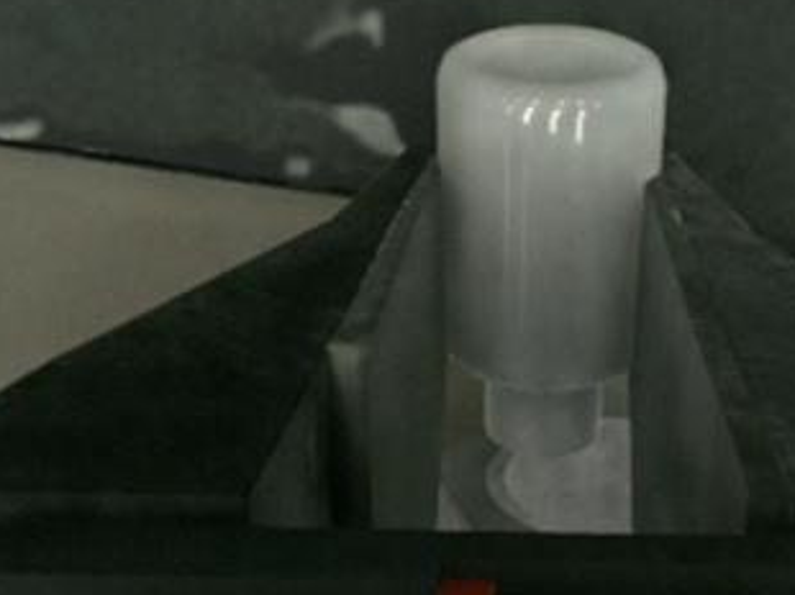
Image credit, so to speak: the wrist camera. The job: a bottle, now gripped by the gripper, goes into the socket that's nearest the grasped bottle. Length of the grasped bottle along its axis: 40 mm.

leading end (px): (543, 425)
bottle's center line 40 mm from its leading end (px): (553, 54)
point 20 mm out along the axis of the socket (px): (626, 304)
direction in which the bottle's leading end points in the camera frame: [-0.02, 0.87, 0.50]
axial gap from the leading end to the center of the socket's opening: 7.0 mm
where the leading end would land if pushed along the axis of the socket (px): (542, 484)
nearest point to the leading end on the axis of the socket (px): (621, 418)

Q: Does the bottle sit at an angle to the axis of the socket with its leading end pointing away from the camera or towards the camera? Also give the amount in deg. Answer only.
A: away, 6 deg

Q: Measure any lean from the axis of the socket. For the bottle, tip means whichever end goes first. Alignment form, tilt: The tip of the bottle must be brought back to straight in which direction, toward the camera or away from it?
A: The tip must be brought back 6° toward the camera.

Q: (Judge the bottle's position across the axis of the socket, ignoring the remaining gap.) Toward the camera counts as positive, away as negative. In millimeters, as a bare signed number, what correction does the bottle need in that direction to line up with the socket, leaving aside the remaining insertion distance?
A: -2.0

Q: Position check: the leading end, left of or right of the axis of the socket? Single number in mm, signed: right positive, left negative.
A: -8.1

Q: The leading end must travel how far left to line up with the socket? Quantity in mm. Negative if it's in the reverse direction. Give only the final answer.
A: -8.1
